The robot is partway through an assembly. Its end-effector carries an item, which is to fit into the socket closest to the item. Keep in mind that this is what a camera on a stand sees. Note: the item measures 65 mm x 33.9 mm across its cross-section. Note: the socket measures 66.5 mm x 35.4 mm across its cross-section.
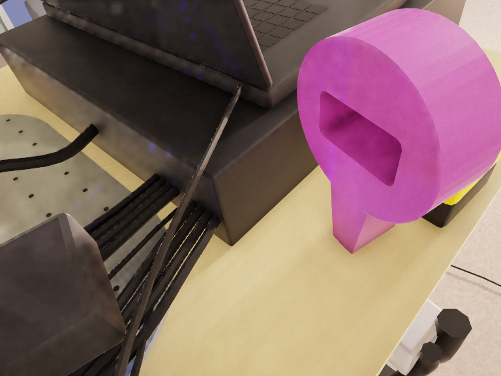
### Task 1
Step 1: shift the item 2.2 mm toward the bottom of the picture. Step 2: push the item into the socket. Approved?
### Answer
No. Tilt the item's tail end 5° to the near side, pivoting on its leading end. Then make that move, and slide it straight in.

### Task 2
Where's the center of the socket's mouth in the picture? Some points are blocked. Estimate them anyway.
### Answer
(355, 137)

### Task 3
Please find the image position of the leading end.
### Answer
(98, 269)

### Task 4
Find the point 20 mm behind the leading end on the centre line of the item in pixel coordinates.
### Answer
(58, 292)

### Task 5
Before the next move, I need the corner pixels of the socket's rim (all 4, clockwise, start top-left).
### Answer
(320, 87), (403, 143), (392, 189), (318, 132)

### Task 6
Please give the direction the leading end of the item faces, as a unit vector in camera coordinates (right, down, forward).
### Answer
[0.85, -0.49, 0.20]

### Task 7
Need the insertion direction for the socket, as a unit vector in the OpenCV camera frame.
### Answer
[0.85, -0.45, 0.29]

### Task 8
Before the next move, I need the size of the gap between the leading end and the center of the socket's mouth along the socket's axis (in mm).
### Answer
158.5 mm

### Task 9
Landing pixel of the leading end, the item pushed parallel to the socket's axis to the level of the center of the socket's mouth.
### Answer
(353, 133)
